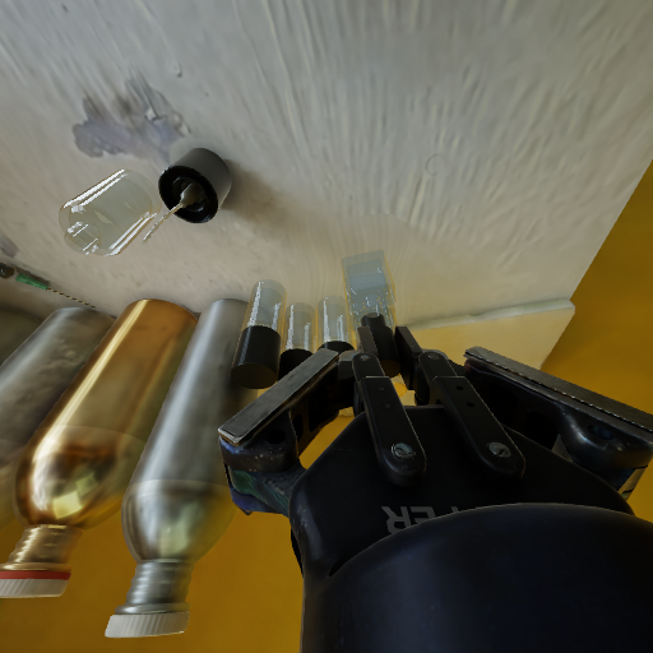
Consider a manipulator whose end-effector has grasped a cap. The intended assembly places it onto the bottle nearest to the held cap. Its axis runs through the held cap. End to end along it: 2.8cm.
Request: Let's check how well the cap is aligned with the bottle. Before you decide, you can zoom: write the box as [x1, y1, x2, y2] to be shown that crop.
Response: [320, 260, 450, 390]
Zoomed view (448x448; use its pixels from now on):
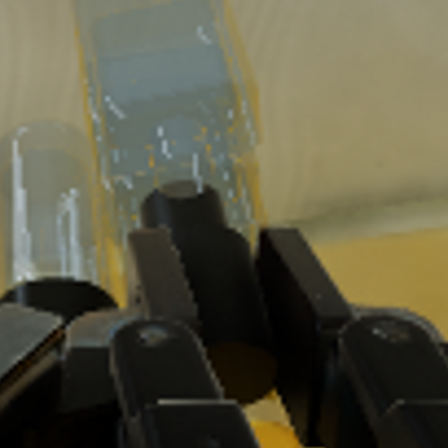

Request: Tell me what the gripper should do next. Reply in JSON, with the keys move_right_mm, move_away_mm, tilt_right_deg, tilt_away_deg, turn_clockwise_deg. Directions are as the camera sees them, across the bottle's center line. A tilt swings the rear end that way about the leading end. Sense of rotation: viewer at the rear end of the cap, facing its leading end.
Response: {"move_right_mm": 0.3, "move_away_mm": -1.7, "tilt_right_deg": 1, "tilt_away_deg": 2, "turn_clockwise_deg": 0}

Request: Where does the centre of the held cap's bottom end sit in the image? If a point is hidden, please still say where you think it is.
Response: (201, 261)

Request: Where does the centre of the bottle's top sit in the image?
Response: (184, 176)

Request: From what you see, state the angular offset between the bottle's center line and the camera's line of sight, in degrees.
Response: 44 degrees

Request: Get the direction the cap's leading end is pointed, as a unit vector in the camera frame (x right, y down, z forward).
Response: [-0.01, -0.69, 0.72]

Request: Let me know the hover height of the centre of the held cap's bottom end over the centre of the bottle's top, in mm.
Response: 21.8 mm

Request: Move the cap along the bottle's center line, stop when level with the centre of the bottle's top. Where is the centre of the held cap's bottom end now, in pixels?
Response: (184, 182)
